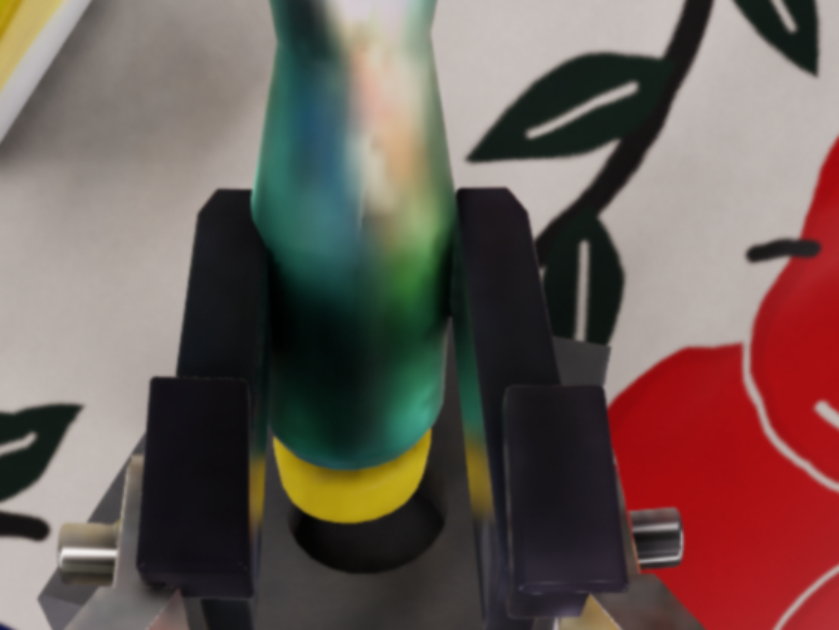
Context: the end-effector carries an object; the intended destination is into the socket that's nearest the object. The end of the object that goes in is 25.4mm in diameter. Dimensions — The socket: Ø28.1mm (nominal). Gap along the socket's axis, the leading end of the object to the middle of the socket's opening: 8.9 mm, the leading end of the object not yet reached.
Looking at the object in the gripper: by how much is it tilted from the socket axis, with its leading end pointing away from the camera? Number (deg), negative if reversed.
-9
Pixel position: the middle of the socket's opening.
[367, 502]
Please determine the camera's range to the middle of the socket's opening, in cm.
17.0 cm
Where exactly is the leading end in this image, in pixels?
[352, 478]
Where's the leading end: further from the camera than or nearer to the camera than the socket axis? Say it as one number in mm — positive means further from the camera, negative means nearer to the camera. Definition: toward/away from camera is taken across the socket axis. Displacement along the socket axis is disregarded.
-1.8
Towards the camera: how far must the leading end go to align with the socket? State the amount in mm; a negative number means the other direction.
-1.8
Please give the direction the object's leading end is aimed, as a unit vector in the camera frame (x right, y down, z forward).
[0.03, 0.84, 0.54]
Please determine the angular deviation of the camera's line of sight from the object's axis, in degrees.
48°
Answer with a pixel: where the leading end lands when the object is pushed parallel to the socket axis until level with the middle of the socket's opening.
[355, 511]
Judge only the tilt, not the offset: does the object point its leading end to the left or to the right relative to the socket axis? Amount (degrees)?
Left, 1°
